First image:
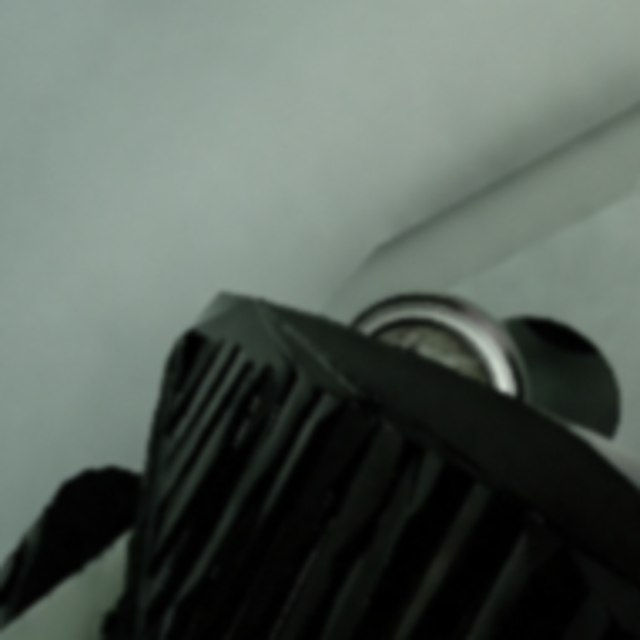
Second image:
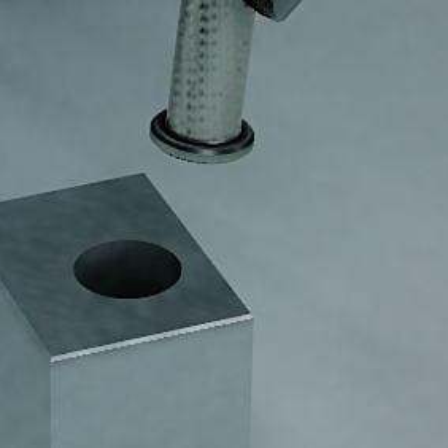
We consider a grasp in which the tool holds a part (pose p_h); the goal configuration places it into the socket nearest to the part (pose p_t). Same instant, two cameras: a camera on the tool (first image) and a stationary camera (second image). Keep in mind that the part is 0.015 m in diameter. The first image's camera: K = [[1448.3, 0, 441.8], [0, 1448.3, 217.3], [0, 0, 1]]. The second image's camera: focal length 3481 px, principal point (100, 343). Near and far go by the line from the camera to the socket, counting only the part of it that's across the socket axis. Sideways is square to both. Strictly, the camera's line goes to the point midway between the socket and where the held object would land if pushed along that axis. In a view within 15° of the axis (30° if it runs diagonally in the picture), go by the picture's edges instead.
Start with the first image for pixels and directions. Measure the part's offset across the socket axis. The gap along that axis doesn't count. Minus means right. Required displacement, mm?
-7.6 mm
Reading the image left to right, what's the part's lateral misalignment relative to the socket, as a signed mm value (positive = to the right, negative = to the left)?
-7.6 mm
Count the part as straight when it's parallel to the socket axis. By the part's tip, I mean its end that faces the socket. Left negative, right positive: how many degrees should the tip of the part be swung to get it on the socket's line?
-6°
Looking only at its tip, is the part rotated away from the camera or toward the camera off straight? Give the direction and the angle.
Away from the camera, 3°
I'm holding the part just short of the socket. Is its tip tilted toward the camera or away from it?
Away from the camera.
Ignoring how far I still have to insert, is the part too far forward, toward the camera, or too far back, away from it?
It's too far forward.
